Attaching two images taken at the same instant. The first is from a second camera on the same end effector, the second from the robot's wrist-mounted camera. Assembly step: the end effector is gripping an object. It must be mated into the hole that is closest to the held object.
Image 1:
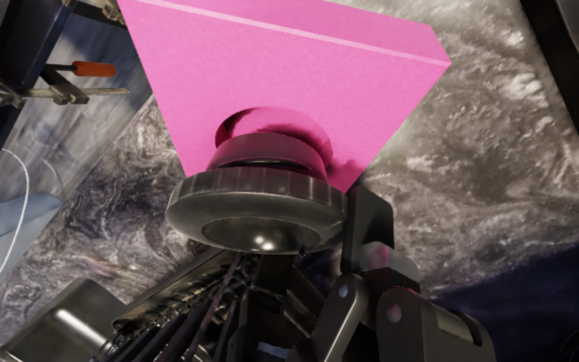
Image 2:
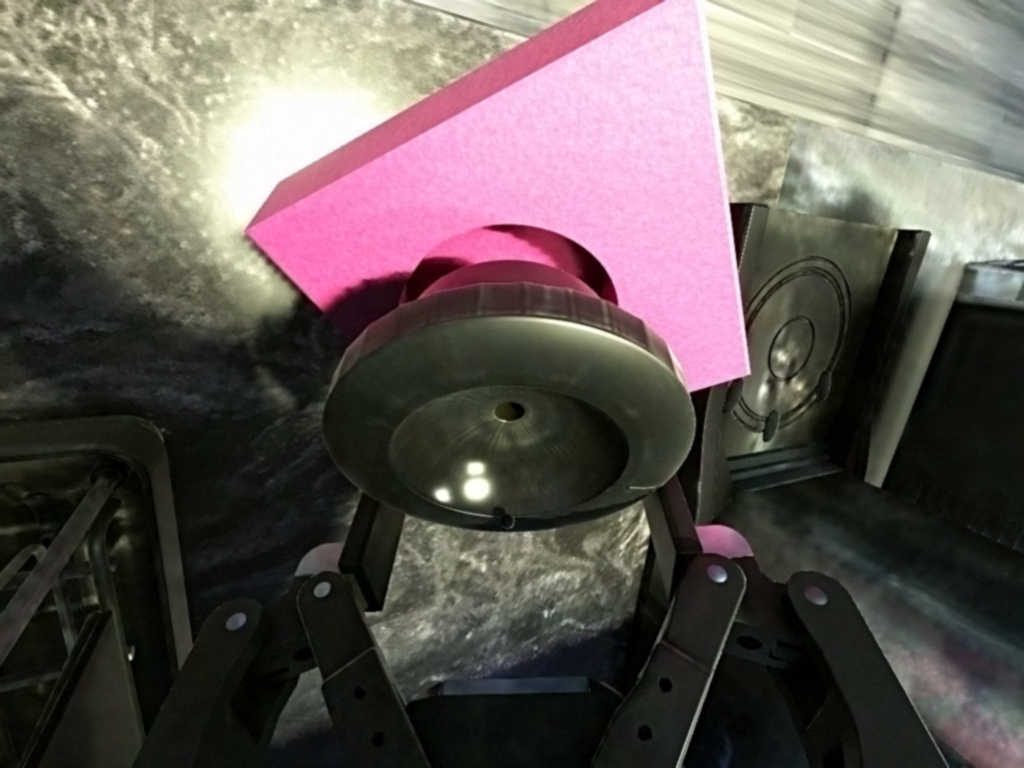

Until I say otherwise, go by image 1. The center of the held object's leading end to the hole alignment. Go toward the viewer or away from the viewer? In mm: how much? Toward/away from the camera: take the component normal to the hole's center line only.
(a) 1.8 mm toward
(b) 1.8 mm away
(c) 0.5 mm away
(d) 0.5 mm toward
b
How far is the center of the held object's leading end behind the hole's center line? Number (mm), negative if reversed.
-1.8
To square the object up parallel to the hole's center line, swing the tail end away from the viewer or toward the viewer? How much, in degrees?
2 deg toward
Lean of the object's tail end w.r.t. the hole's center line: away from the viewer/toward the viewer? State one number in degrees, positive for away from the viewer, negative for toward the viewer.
2
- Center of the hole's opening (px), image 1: (274, 153)
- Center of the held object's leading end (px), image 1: (269, 168)
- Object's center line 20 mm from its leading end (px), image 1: (266, 198)
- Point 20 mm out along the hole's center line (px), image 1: (272, 179)
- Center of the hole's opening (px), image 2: (506, 327)
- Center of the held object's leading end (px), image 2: (509, 347)
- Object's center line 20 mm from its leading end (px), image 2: (509, 396)
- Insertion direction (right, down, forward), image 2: [-0.03, -0.73, 0.68]
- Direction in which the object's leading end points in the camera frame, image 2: [-0.01, -0.75, 0.67]
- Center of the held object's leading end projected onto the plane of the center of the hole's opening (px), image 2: (508, 320)
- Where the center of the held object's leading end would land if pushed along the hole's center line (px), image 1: (271, 150)
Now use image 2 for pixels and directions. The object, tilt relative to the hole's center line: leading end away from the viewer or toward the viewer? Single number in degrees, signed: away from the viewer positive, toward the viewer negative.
-1
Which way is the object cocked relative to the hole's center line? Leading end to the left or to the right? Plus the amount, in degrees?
1 deg right
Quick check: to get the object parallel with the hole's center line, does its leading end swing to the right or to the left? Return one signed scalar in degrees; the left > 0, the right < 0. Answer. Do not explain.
1
